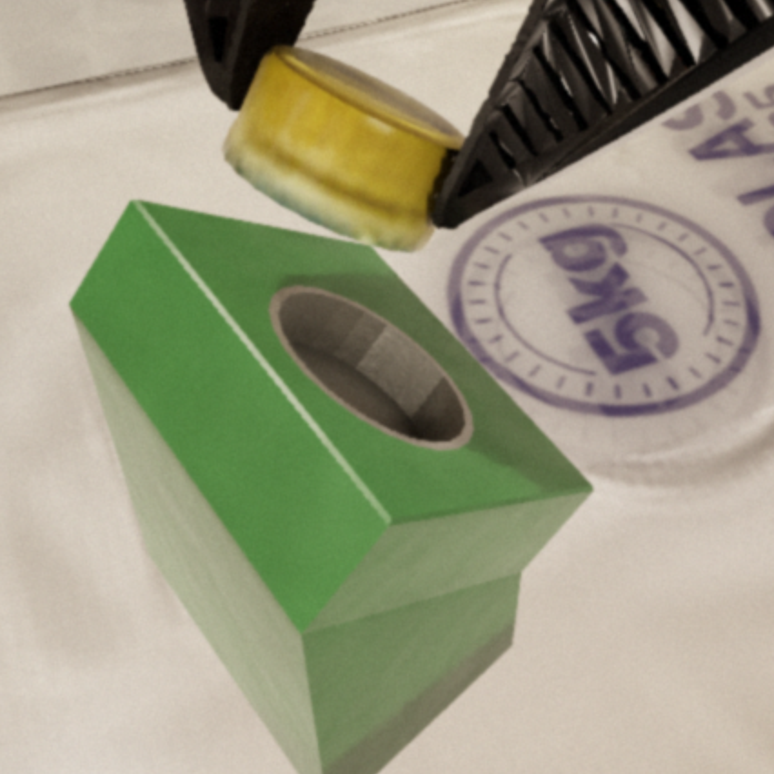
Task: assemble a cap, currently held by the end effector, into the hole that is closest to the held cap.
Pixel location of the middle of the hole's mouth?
(374, 364)

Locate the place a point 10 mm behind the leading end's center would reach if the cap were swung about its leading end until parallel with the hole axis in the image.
(371, 129)

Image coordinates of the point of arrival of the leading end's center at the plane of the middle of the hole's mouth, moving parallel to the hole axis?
(267, 284)

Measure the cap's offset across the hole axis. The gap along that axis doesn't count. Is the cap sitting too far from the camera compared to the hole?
Yes

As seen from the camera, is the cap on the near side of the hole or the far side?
far

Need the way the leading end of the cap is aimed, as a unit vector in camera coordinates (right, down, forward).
[-0.45, 0.83, 0.33]

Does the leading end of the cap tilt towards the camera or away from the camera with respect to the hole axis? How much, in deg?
1.6° towards

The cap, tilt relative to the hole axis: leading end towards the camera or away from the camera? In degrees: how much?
1.6° towards

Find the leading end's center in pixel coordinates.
(327, 194)

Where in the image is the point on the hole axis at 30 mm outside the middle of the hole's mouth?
(511, 180)

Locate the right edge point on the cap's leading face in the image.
(428, 247)

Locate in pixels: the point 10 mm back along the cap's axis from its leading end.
(361, 122)

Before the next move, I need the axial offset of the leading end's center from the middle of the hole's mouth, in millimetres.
15

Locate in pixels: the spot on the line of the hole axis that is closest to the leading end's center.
(438, 278)

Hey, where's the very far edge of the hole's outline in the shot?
(392, 328)

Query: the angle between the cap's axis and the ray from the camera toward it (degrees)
75.3
